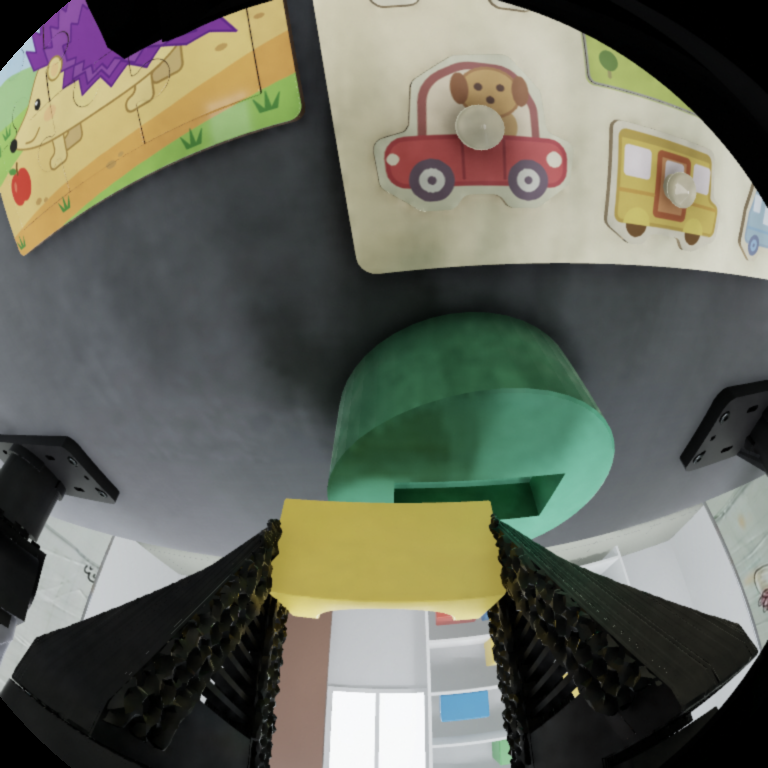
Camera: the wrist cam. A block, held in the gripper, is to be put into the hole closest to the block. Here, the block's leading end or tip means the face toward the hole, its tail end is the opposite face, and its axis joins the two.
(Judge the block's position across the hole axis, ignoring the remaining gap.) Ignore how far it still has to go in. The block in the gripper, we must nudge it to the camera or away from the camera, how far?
Away from the camera, 14 mm.

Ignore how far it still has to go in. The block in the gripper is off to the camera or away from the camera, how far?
To the camera, 14 mm.

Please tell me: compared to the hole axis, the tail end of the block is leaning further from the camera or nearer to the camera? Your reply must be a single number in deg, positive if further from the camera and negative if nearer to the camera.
-0.2

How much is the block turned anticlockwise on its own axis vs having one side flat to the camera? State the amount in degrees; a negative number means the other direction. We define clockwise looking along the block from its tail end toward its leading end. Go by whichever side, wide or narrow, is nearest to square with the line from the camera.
0.3

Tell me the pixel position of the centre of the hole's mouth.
(477, 503)

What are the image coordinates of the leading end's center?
(387, 524)

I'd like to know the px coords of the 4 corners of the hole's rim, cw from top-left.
(394, 482), (565, 473), (539, 515), (393, 524)

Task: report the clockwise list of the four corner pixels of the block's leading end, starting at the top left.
(285, 496), (490, 499), (471, 540), (303, 538)

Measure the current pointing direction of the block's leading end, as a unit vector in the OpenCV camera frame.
[0.02, -0.63, 0.78]

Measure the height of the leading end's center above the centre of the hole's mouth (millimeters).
12 mm

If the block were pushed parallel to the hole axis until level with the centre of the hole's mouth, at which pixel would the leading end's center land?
(387, 491)

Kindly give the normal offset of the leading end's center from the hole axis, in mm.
33 mm
